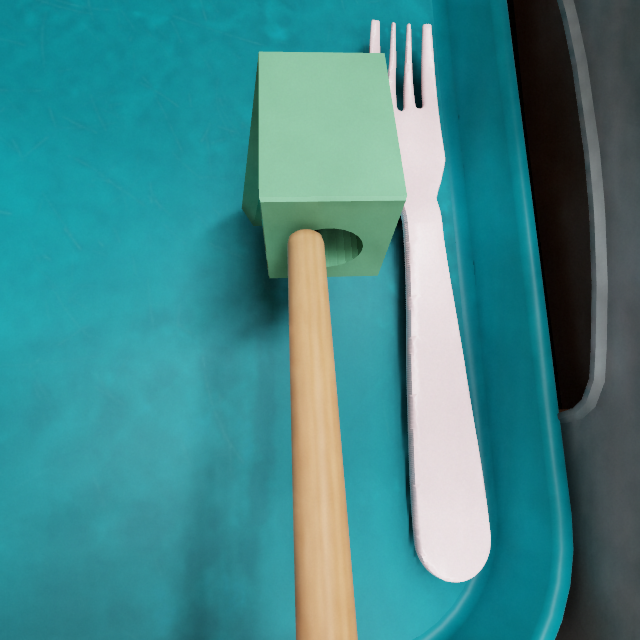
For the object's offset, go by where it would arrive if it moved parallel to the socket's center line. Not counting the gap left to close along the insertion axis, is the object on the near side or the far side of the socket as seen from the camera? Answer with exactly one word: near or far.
near
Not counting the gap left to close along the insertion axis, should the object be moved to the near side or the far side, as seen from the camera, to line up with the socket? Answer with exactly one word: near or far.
far
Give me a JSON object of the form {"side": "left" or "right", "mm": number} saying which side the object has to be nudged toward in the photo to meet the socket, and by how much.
{"side": "right", "mm": 3.0}
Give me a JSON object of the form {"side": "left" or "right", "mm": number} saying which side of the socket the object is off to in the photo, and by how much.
{"side": "left", "mm": 3.0}
